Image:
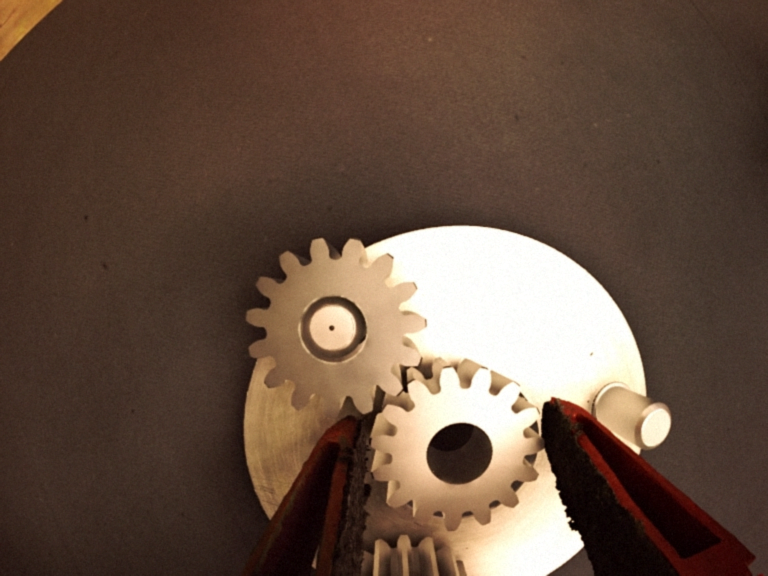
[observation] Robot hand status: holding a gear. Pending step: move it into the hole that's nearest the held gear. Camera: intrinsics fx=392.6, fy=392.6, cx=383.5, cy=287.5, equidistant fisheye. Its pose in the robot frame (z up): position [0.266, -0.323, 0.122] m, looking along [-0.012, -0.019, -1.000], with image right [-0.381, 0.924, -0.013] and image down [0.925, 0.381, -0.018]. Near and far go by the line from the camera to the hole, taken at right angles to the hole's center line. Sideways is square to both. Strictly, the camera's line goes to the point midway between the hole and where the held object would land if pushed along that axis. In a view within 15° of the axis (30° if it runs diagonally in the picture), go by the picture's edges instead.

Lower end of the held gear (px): (448, 427)
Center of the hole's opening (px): (461, 450)
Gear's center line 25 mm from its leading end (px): (459, 453)
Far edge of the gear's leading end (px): (474, 485)
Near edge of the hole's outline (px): (429, 379)
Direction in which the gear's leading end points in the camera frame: [0.05, 0.09, 0.99]
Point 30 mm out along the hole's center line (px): (482, 496)
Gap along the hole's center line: 3.5 mm
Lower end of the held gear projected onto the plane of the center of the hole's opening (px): (446, 423)
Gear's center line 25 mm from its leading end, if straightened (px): (463, 461)
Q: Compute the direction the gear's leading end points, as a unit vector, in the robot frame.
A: [0.06, 0.06, -1.00]
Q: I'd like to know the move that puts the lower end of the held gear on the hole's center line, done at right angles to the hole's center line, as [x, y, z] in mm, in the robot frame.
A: [6.7, 8.2, 0.0]
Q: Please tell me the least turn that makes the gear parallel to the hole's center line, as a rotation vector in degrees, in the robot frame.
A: [-4, 3, 0]
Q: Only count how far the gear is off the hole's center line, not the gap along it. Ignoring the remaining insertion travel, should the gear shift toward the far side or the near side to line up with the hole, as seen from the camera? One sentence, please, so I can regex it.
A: It should shift toward the far side.
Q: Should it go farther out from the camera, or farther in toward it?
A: Farther out from the camera, 10.5 mm.
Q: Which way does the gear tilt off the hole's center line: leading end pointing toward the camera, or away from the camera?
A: Away
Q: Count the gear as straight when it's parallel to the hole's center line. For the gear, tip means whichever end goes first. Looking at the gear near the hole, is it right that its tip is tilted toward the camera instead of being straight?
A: No
